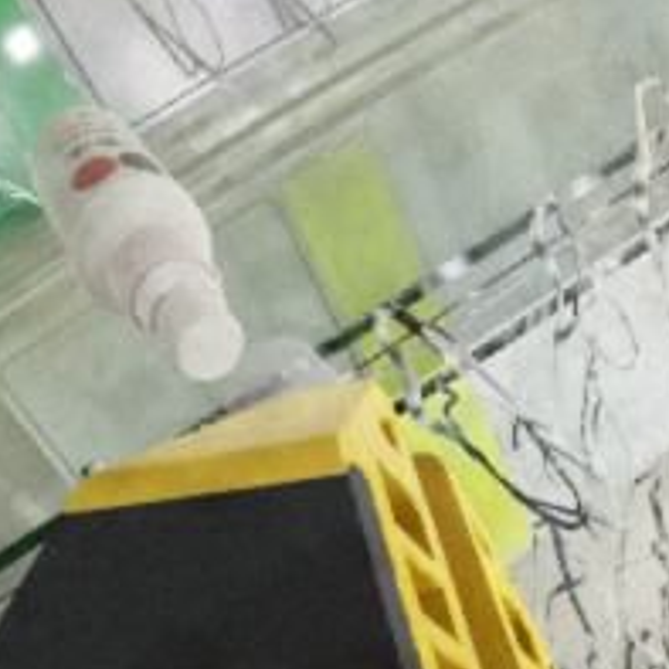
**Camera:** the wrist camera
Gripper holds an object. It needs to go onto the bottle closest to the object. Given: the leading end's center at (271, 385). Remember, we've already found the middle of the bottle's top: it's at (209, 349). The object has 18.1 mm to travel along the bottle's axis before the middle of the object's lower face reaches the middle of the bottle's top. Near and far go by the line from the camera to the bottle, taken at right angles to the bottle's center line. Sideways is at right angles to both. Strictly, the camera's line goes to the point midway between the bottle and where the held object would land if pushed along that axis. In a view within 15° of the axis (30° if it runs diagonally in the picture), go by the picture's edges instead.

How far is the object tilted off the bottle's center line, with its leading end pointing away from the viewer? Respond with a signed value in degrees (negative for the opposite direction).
-6

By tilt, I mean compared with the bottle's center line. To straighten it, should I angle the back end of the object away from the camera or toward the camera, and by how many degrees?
Toward the camera, 6 degrees

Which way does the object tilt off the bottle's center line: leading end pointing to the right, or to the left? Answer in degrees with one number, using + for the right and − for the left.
-5
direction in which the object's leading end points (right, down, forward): [-0.50, -0.48, 0.72]
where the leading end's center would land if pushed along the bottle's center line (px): (232, 333)
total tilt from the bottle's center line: 8°
